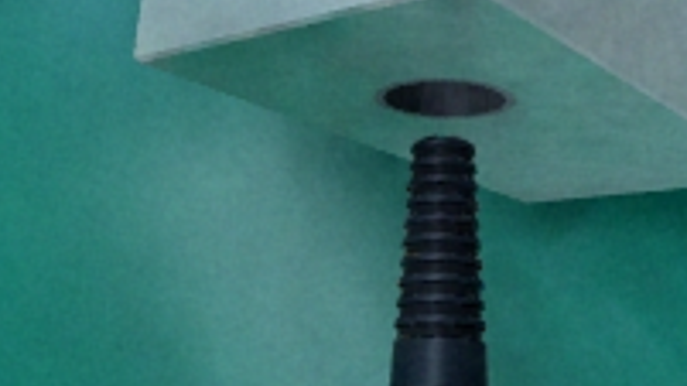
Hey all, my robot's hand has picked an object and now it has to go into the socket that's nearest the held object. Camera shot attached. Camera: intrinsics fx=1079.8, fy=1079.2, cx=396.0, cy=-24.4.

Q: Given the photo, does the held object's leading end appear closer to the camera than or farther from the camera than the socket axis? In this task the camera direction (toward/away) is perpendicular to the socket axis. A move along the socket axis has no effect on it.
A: closer

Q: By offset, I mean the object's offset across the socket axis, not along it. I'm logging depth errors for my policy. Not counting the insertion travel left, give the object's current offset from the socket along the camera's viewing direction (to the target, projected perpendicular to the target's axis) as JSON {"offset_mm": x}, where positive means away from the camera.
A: {"offset_mm": -7}
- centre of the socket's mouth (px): x=444, y=99
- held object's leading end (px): x=443, y=141
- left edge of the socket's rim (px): x=382, y=98
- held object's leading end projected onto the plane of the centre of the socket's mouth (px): x=444, y=85
